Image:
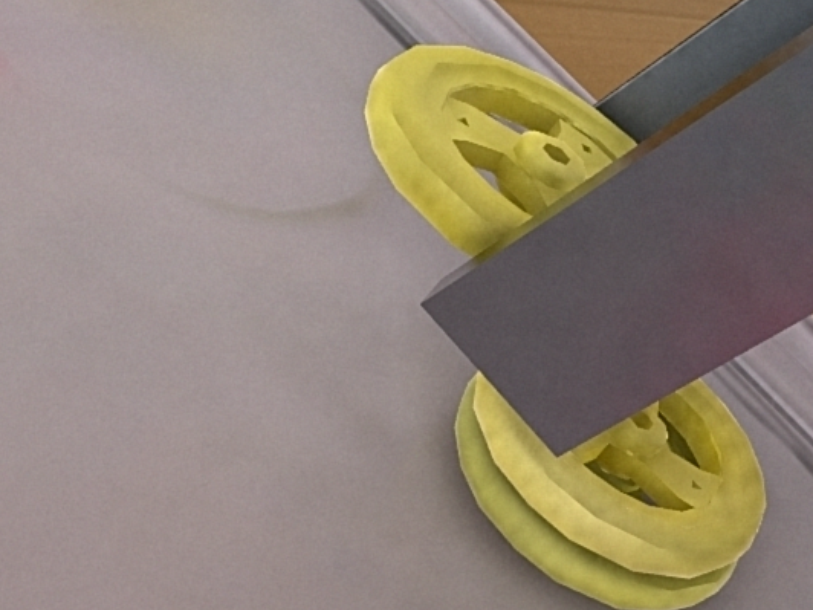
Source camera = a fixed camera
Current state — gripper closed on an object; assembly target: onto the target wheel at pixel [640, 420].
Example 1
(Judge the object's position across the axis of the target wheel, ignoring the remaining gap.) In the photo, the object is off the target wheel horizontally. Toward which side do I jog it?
The right side
